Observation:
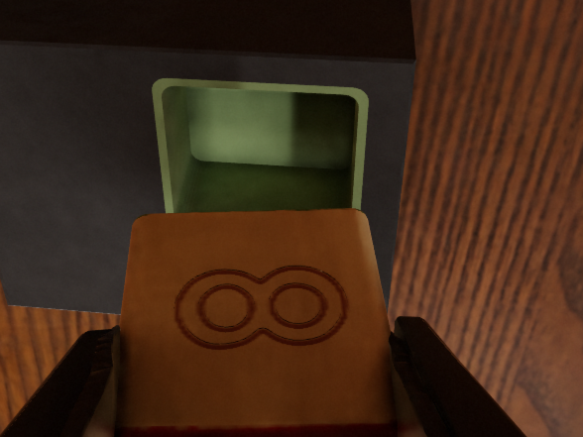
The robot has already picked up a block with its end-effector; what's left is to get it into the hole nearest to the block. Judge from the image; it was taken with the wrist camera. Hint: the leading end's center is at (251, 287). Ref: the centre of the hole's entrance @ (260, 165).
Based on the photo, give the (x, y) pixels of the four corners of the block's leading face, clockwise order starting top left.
(130, 211), (368, 204), (354, 353), (150, 359)
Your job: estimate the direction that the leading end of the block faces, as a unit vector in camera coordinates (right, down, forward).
[-0.02, -0.55, 0.83]
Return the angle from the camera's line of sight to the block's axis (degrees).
50 deg
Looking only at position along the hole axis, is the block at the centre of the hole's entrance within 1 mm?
no
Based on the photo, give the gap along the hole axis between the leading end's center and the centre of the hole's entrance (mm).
30.9 mm
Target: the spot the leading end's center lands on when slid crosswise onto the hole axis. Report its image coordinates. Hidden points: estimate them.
(237, 312)
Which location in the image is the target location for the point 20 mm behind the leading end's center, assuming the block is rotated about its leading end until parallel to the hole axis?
(231, 423)
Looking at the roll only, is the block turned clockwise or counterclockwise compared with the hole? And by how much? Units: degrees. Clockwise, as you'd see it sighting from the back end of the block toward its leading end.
clockwise, 1 deg
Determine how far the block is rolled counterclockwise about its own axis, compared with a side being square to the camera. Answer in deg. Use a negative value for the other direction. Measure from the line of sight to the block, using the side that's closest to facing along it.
-1
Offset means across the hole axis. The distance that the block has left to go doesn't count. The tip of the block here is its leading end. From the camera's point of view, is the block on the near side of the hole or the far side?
The near side.
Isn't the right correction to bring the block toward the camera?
No
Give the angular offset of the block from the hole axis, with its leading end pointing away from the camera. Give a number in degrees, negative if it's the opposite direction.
2
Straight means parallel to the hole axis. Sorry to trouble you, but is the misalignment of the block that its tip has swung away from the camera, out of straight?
Yes
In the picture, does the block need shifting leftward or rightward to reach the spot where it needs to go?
It needs shifting leftward.
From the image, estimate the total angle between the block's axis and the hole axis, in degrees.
8 deg
